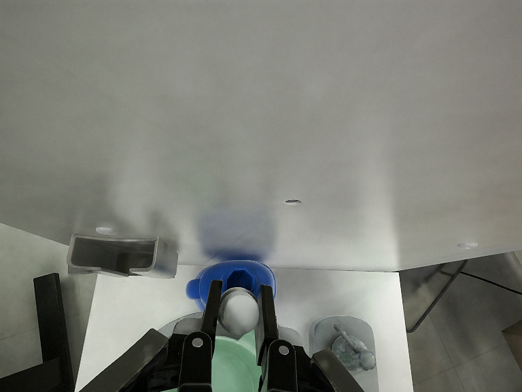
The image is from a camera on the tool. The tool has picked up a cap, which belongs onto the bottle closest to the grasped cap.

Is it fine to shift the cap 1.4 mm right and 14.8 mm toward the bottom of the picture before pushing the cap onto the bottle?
No. That move goes the wrong way. Swing the cap's tail end 4° left and 3° toward the top of the picture, pivoting on its bottom. Move the cap 1.4 mm right and 14.8 mm toward the top of the picture. Then guide it straight on.

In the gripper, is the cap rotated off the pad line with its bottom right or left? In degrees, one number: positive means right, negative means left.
-1

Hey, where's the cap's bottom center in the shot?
[237, 309]

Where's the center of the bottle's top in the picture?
[239, 283]

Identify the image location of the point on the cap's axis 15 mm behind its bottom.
[239, 312]

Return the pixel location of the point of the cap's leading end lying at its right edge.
[258, 309]

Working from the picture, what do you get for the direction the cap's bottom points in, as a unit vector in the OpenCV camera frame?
[-0.16, 0.27, 0.95]

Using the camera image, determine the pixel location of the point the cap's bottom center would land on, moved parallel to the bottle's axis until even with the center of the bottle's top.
[236, 309]

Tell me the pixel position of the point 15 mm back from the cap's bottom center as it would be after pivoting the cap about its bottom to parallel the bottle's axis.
[237, 310]
